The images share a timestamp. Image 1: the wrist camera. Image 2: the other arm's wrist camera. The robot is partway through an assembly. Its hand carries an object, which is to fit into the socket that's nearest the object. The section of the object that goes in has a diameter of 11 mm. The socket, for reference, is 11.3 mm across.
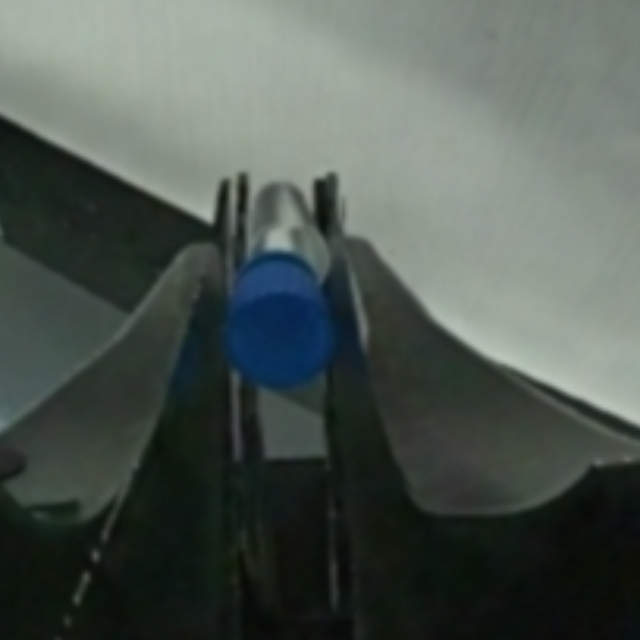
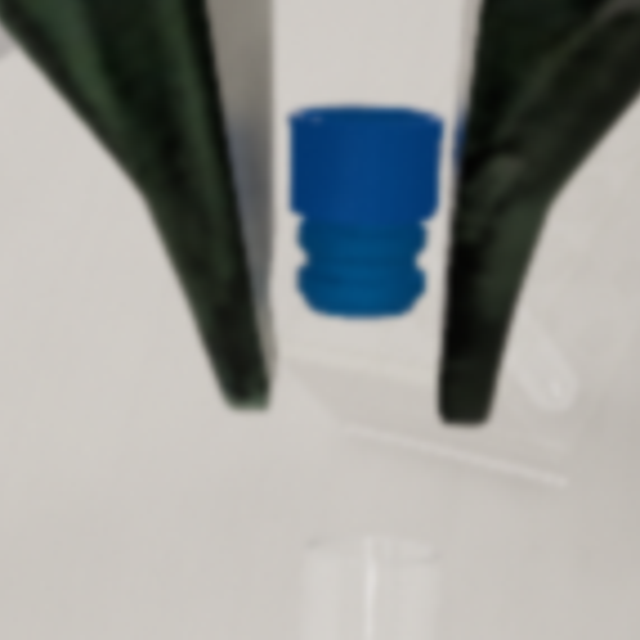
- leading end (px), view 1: [276, 283]
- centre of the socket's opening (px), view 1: [288, 260]
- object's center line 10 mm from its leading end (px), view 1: [278, 317]
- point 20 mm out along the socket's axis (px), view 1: [292, 283]
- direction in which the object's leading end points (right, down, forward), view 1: [-0.01, -0.21, 0.98]
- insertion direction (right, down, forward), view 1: [0.00, 0.03, 1.00]
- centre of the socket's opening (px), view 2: [372, 548]
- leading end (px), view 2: [360, 305]
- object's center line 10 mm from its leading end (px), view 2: [363, 192]
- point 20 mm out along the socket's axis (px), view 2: [383, 321]
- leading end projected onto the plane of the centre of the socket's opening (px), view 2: [349, 547]
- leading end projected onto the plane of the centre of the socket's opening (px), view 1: [274, 258]

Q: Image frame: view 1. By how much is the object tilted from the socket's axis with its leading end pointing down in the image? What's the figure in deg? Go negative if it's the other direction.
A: -14

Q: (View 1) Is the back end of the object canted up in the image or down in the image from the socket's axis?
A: down

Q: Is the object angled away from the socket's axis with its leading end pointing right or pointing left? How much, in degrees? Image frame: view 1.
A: 0°
